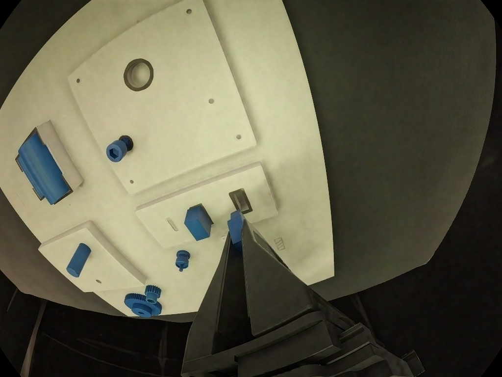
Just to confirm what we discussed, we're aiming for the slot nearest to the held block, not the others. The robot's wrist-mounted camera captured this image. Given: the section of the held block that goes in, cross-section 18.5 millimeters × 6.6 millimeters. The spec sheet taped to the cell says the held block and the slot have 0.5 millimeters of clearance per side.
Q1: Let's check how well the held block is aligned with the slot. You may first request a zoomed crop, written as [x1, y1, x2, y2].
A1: [200, 170, 300, 270]
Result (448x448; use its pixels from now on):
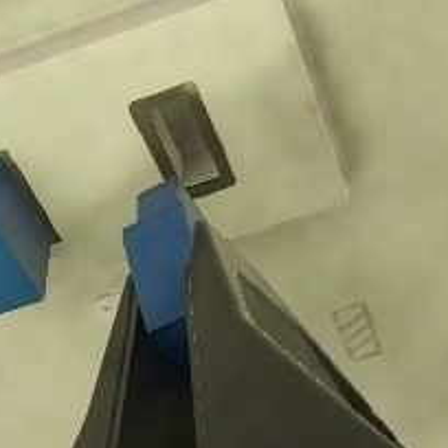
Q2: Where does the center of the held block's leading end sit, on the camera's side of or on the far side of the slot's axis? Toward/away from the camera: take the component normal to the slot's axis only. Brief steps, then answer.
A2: Leading end at (188, 230), slot at (184, 145)
Gap along the axis ≈ 28.9 mm
Pushed straight in, it lands at (176, 120)
Its miss has a component of 26.1 px towards the camera
Scale that way ≈ 4.64 px/mm
Offset = 26.1 / 4.64 = 5.6 mm
=> camera's side
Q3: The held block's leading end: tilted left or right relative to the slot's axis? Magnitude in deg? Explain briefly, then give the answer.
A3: Leading end at (188, 230)
10 mm back along its center line: (191, 269)
If it were straight, that would be at (193, 277)
The difference has a component of 0.8 px left
At about 7.16 px/mm, that's 0.8 / 7.16 = 0.1 mm
Its back end leans asin(0.1 / 10) = 1° that way, so its leading end points right
=> right, 1 deg
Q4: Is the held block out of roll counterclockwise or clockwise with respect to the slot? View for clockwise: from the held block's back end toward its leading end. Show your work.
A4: Across its leading end, its midline runs from (169, 240) to (207, 220)
Matched to the slot, that would run from (167, 237) to (208, 223)
So it's rolled about 10° counterclockwise
=> counterclockwise
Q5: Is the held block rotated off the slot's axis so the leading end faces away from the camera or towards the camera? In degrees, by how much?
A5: away, 8 deg
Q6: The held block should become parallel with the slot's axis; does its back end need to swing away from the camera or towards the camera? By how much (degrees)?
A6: away, 8 deg
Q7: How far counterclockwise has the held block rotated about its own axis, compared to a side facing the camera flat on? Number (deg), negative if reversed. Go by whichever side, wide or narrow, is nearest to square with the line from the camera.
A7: +26
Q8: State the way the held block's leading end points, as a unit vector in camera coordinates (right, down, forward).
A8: [-0.08, -0.42, 0.91]
